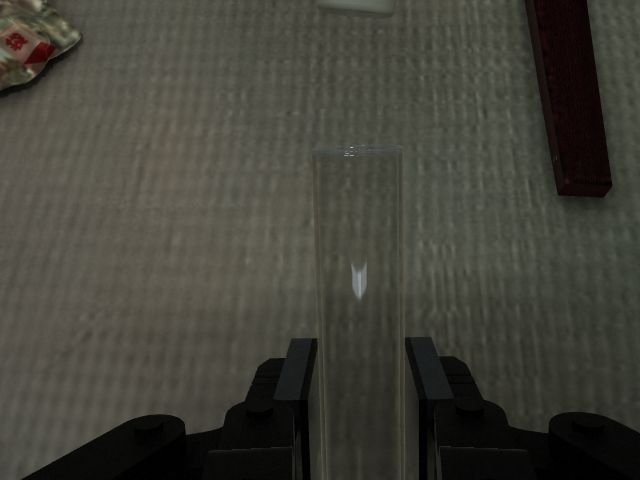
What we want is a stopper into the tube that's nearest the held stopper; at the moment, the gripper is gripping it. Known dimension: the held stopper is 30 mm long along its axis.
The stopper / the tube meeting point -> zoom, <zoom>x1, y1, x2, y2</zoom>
<zoom>250, 0, 450, 200</zoom>
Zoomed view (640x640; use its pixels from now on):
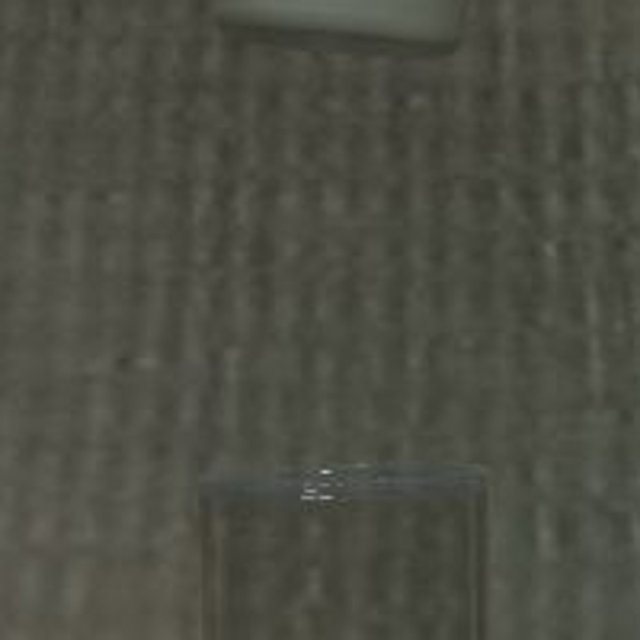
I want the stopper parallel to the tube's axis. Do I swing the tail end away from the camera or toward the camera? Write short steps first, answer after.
If it were straight, the stopper would be seen about 97° from end-on
It's seen about 95° from end-on
Its tail end leans 97 - 95 = 2° toward the camera, so its leading end points away from the camera
So: Away
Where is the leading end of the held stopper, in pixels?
[335, 46]
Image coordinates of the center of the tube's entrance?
[342, 472]
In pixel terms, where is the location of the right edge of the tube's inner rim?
[474, 468]
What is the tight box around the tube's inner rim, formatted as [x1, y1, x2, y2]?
[212, 463, 471, 481]
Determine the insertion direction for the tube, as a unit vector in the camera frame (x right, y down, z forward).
[0.03, 0.98, 0.20]
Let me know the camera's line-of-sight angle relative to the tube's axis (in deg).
86 deg
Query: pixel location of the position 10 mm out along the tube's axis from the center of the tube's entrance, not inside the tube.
[340, 321]
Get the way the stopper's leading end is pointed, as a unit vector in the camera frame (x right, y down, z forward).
[-0.10, 0.96, 0.25]
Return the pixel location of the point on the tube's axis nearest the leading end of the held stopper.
[334, 46]
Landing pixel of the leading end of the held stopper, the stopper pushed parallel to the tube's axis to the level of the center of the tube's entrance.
[343, 472]
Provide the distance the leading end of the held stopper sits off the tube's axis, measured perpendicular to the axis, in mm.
0.1 mm
